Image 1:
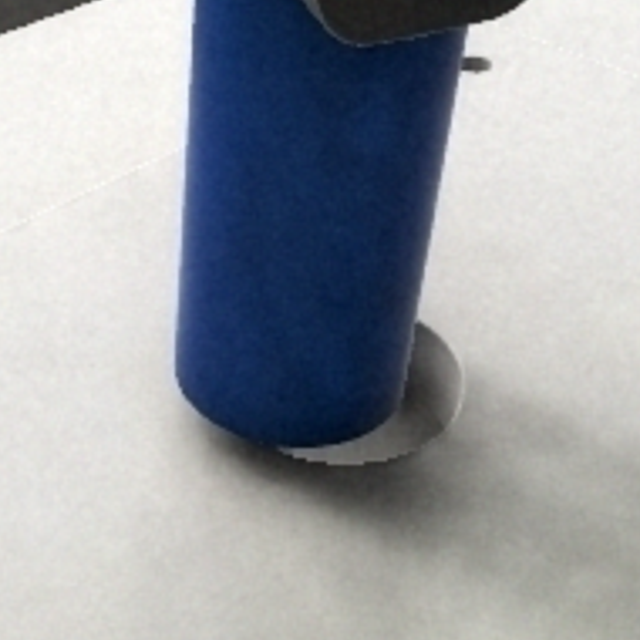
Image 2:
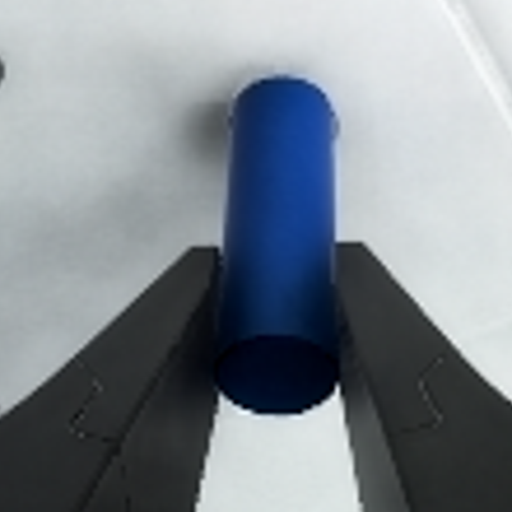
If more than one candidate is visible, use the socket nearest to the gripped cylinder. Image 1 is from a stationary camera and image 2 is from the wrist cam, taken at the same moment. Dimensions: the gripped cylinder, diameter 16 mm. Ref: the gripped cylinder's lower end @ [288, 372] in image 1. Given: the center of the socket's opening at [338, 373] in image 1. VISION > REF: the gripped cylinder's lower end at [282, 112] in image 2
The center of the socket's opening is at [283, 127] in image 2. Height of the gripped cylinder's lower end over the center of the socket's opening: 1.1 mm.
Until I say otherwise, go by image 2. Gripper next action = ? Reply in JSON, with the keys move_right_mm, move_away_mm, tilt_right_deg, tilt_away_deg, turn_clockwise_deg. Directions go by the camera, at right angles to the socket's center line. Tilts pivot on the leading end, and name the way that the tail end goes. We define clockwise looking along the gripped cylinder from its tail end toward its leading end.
{"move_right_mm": 0.2, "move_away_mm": 3.7, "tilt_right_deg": 0, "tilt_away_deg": -5, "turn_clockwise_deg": 0}
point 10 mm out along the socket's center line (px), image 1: [341, 258]
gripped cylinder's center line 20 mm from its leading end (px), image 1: [317, 119]
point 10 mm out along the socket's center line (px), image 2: [282, 168]
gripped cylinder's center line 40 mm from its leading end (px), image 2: [278, 320]
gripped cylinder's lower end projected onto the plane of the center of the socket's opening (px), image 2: [282, 108]
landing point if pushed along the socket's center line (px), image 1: [288, 384]
